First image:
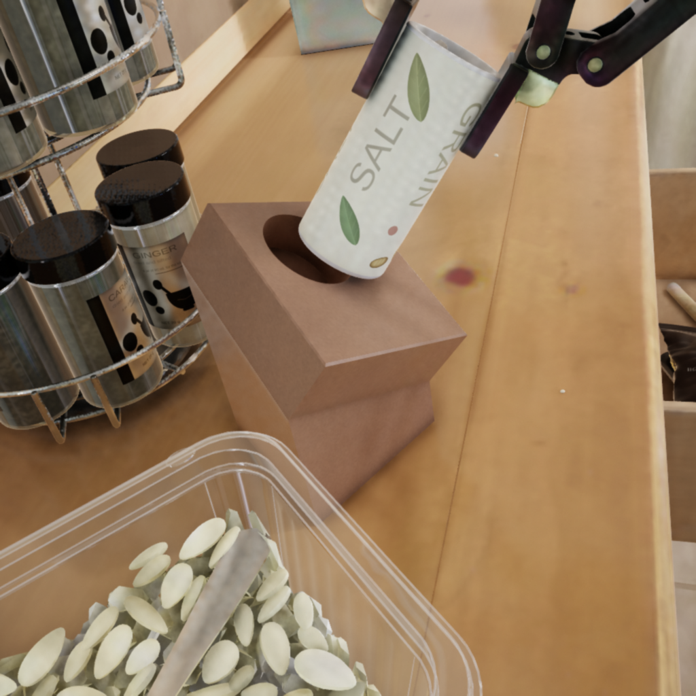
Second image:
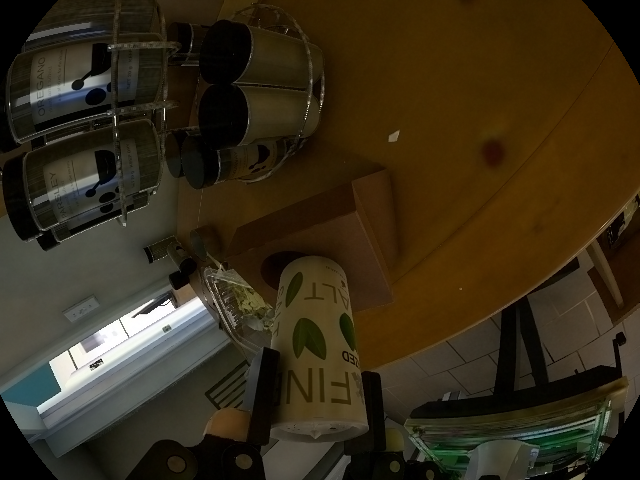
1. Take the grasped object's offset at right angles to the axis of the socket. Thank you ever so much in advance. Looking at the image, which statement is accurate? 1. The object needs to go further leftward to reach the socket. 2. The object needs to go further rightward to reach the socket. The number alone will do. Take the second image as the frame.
1
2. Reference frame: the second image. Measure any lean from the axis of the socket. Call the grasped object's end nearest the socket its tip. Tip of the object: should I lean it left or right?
Right.
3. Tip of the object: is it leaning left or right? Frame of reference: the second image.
Left.
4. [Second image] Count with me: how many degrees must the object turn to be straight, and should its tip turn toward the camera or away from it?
9 degrees, toward the camera.
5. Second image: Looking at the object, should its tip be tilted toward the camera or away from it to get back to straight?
toward
